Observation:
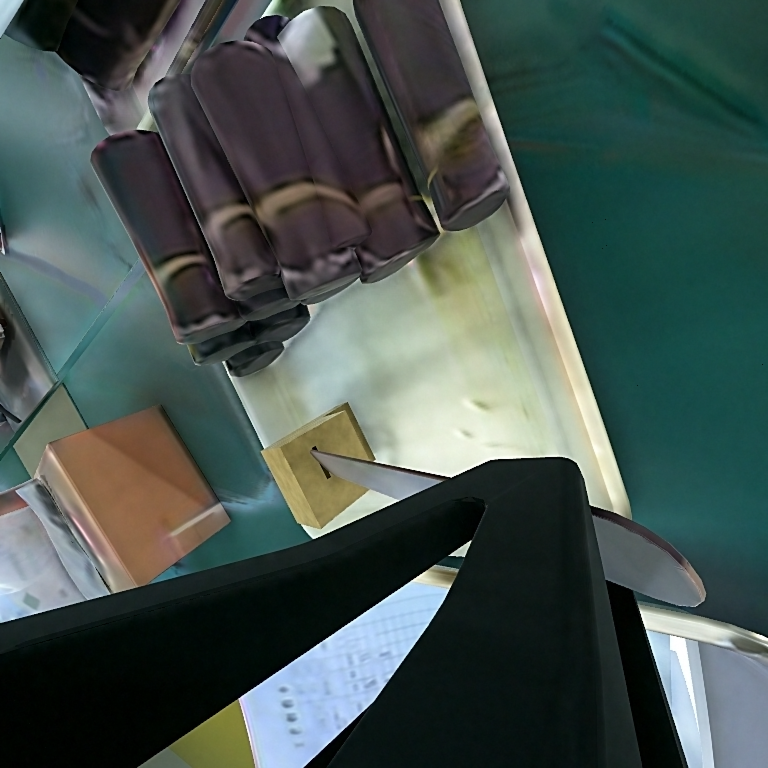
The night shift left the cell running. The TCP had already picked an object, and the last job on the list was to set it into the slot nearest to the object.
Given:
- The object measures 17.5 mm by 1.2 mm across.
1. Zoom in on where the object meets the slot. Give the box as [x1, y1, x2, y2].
[270, 380, 410, 520]
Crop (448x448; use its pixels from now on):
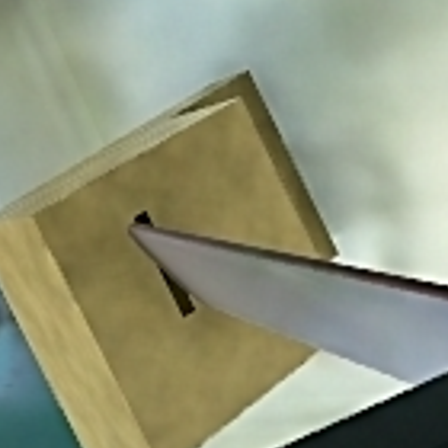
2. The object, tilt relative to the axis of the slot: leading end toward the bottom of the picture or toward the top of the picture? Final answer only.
Up
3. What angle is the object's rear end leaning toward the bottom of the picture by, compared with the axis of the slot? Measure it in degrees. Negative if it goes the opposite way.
6
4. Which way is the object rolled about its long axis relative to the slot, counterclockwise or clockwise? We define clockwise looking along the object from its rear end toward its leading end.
Counterclockwise
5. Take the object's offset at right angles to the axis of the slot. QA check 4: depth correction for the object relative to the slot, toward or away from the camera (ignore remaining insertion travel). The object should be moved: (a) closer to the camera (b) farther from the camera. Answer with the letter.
b
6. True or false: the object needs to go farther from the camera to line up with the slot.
True
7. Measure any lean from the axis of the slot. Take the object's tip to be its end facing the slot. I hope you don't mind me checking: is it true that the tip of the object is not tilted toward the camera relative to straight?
Yes
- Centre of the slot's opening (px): (164, 264)
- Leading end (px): (158, 260)
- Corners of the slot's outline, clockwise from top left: (133, 217), (145, 210), (195, 310), (183, 318)
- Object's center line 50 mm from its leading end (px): (275, 296)
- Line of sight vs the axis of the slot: 26 degrees
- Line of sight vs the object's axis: 16 degrees
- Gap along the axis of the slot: 8.3 mm
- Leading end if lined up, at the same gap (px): (187, 262)
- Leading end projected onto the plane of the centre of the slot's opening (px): (135, 262)
